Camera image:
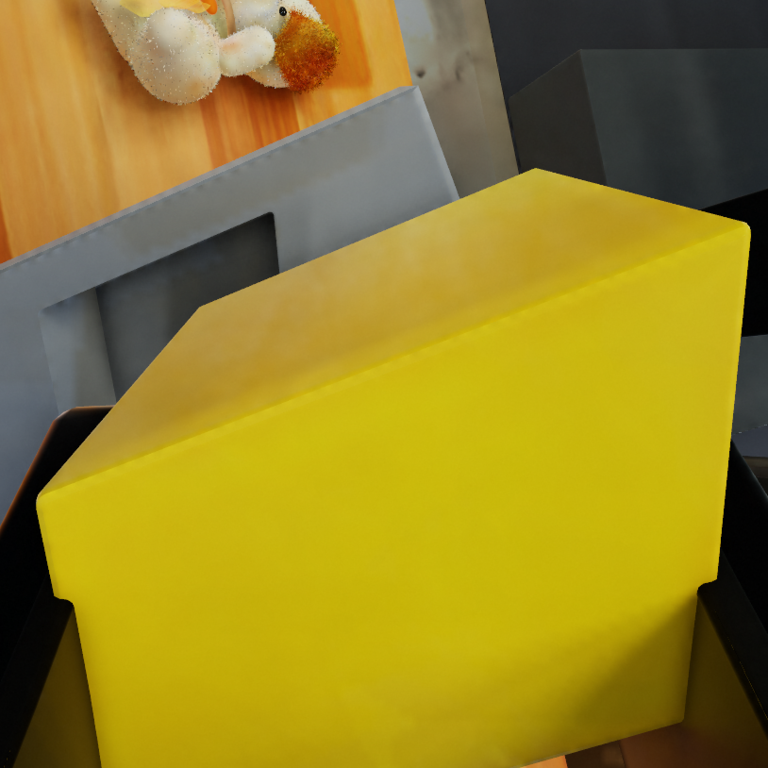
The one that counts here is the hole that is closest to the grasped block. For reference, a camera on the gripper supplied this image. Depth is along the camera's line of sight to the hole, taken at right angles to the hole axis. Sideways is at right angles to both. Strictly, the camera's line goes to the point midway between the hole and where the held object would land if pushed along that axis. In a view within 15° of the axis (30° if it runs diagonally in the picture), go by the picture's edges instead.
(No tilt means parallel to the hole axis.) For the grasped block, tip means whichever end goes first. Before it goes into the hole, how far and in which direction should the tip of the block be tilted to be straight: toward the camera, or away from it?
2° toward the camera
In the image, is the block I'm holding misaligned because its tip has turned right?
Yes
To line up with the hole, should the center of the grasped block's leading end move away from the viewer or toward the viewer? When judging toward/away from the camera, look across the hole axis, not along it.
away
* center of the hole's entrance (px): [166, 354]
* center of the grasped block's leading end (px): [368, 367]
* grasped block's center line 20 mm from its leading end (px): [371, 448]
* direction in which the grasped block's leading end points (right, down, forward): [0.04, -0.28, 0.96]
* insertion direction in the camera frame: [0.03, -0.32, 0.95]
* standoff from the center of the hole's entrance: 28 mm
